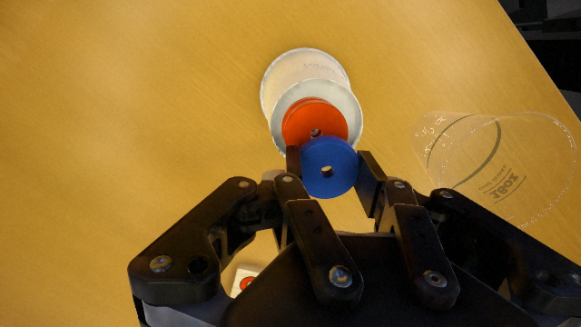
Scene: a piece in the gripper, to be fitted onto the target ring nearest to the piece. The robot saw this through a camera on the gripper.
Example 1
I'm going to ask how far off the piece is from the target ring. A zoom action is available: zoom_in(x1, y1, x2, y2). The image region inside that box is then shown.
zoom_in(220, 80, 390, 250)
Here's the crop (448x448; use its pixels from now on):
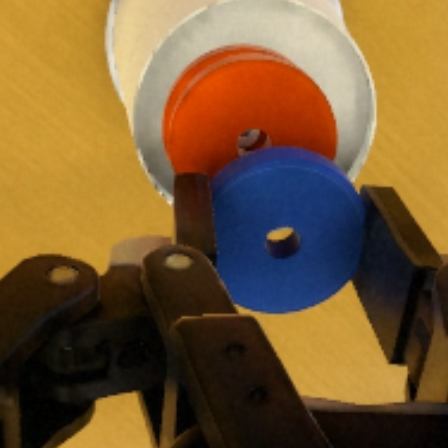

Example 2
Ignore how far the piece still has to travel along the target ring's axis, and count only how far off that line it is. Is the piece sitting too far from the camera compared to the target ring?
Yes

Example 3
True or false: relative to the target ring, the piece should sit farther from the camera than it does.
False

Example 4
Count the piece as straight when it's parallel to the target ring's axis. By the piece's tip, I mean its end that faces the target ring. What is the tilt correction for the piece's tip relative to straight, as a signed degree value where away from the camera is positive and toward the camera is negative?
+4.8°

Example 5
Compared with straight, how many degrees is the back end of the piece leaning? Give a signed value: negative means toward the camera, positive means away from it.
+4.8°

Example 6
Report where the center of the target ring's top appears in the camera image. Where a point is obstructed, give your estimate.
(254, 146)

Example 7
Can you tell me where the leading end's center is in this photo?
(276, 222)

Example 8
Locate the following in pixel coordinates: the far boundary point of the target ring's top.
(278, 220)

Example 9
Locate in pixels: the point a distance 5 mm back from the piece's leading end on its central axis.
(279, 232)

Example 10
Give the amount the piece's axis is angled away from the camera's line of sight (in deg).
28.4

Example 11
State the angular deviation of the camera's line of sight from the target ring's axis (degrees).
17.8

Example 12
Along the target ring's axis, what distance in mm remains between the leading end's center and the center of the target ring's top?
3 mm

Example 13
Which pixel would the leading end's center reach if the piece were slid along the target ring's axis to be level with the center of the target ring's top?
(274, 217)
